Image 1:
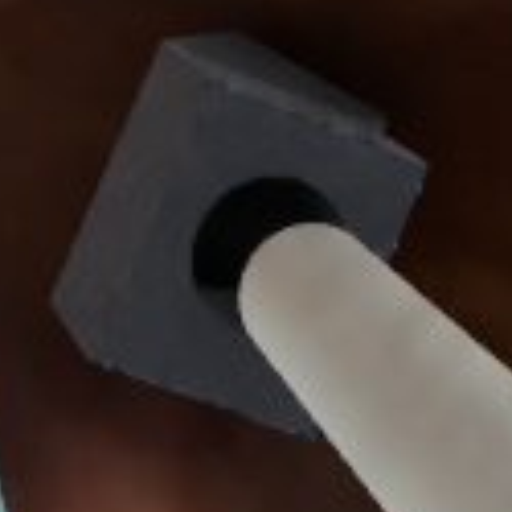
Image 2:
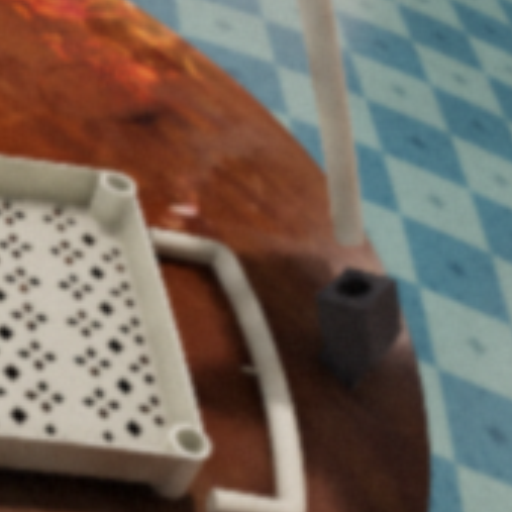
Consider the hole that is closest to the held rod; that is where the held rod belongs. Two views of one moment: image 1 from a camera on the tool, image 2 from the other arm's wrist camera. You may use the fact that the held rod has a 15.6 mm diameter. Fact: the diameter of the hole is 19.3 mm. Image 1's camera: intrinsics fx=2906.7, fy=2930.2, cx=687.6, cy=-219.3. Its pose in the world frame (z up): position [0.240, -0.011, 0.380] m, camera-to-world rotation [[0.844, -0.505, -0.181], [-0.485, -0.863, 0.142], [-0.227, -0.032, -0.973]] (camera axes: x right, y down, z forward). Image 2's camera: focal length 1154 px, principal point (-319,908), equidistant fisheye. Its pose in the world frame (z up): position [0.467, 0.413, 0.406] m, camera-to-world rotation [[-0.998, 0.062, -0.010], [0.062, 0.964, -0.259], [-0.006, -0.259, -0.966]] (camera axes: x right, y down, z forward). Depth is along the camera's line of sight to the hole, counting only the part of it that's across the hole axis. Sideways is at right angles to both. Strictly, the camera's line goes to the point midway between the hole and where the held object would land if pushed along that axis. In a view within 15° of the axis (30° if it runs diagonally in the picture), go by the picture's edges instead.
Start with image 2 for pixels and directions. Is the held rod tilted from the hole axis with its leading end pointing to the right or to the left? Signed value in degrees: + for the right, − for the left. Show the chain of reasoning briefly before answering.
Leading end at (349,238)
50 mm back along its center line: (339,152)
If it were straight, that would be at (332,149)
The difference has a component of 6.2 px to the right
At about 2.01 px/mm, that's 6.2 / 2.01 = 3.1 mm
Its tail end leans asin(3.1 / 50) = 4° that way, so its leading end points to the left
So: -4
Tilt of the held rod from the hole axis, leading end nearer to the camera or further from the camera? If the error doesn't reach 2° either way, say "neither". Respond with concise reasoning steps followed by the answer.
If it were straight, the held rod would be seen about 63° from end-on
It's seen about 59° from end-on
Its tail end leans 63 - 59 = 4° nearer to the camera, so its leading end points further from the camera
So: Further
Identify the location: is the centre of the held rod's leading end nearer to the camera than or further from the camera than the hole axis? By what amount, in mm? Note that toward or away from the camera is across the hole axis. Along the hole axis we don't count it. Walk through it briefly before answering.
Image 2: leading end at (349,238), hole at (354,287)
Image 1: leading end at (309,293), hole at (270,255)
Let g be the gap along the axis, d the offset away from image 2's camera, and s the offset to the right in image 2
s ≈ 1.9 mm
In image 2 it looks 25.2 mm out along the axis: 0.87 g + 0.49 d = 25.2
In image 1 it looks 6.1 mm out along the axis: 0.3 g + 0.78 d - 0.54 s = 6.1
Solving: g = 30.4 mm, d = -2.6 mm
So: 2.6 mm nearer
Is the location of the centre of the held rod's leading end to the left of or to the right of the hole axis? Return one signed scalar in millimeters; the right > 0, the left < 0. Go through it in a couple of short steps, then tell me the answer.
Leading end at (349,238), hole at (354,287)
Gap along the axis ≈ 30.3 mm
Pushed straight in, it lands at (358,290)
Its miss has a component of 3.5 px to the right
Scale that way ≈ 1.86 px/mm
Offset = 3.5 / 1.86 = 1.9 mm
So: 1.9
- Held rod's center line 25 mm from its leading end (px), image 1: (347,334)
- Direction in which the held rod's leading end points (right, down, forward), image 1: [-0.28, 0.00, 0.96]
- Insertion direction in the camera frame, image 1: [-0.35, -0.06, 0.93]
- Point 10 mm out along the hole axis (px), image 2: (351,271)
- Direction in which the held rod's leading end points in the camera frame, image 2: [0.44, 0.46, 0.77]
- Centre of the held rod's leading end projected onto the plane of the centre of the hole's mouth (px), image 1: (251,237)
